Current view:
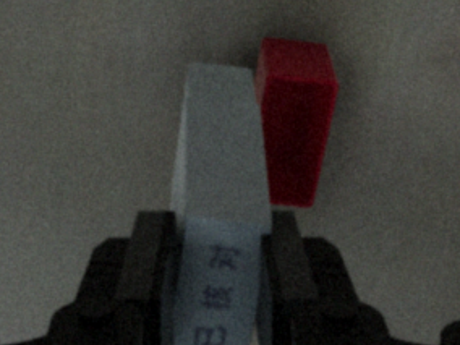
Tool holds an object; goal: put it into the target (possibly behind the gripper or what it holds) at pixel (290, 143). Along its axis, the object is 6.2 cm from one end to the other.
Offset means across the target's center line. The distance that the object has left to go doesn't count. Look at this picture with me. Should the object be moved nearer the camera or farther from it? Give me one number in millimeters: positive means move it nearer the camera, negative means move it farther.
-7.6 mm
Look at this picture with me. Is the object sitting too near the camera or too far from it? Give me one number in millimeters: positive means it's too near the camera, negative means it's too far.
+7.6 mm
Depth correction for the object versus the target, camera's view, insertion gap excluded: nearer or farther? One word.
farther
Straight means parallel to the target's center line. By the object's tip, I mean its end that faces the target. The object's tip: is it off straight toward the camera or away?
Away, by 2°.
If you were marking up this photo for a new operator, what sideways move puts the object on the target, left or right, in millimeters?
Right, 19.1 mm
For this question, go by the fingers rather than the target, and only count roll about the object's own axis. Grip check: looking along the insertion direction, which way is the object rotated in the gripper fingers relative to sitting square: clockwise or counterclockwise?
Clockwise
